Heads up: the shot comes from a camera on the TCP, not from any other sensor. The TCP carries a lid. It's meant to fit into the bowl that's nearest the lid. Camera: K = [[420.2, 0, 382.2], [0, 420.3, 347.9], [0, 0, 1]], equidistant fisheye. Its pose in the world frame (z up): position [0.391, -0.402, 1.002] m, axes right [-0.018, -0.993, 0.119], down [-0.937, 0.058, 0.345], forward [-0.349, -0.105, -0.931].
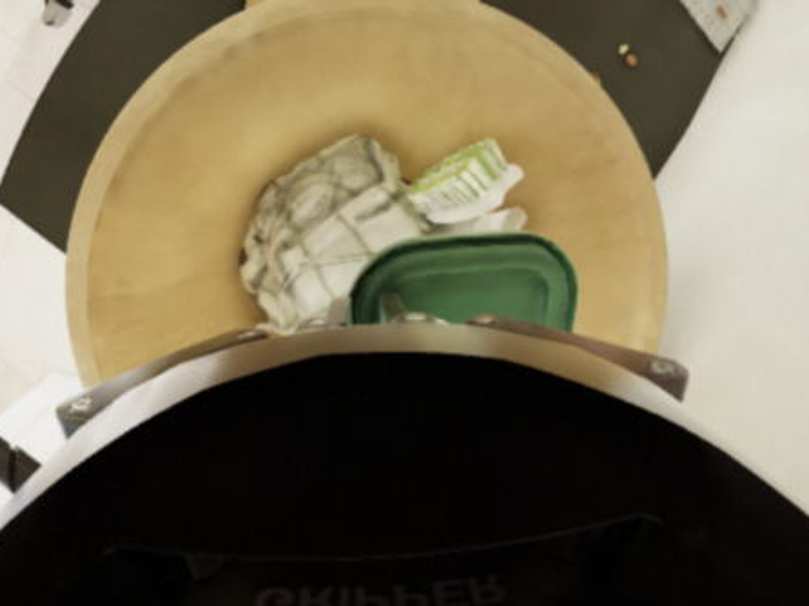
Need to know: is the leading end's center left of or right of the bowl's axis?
Right

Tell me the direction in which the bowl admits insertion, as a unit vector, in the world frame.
[0.00, 0.00, -1.00]

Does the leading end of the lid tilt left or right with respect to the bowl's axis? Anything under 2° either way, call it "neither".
neither

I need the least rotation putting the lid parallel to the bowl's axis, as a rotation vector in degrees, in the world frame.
[0, 11, 0]

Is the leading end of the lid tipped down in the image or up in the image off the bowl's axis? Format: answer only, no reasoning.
Up

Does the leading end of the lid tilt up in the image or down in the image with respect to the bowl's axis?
Up

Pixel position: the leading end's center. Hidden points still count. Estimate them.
(464, 343)

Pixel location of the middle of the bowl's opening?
(397, 327)

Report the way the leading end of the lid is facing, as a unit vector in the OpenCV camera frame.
[-0.12, -0.51, 0.85]

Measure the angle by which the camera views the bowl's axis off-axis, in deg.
20

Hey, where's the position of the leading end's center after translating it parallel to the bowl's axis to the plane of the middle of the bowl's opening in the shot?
(455, 332)

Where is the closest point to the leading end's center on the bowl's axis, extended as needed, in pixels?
(403, 338)
